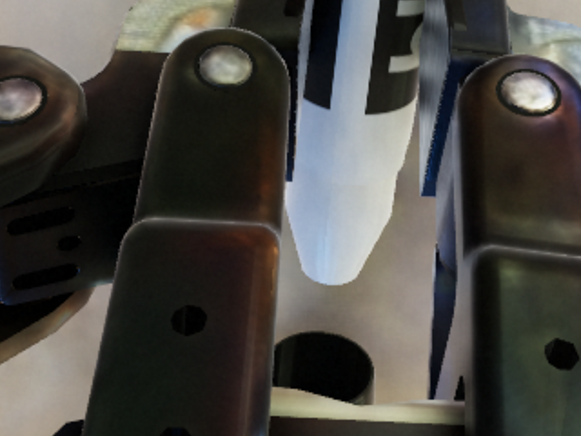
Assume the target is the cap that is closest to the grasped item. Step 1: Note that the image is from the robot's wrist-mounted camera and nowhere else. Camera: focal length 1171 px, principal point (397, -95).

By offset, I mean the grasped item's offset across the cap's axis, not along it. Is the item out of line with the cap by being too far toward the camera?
No
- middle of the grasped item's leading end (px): (330, 266)
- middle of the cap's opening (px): (319, 367)
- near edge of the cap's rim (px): (315, 405)
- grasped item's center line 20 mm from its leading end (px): (346, 139)
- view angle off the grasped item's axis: 53.4 degrees
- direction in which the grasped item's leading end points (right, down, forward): [-0.12, 0.94, 0.33]
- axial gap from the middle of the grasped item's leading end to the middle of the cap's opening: 15.9 mm
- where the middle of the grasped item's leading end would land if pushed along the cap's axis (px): (319, 360)
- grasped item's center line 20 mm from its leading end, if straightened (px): (345, 138)
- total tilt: 0.8 degrees
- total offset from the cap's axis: 1.5 mm
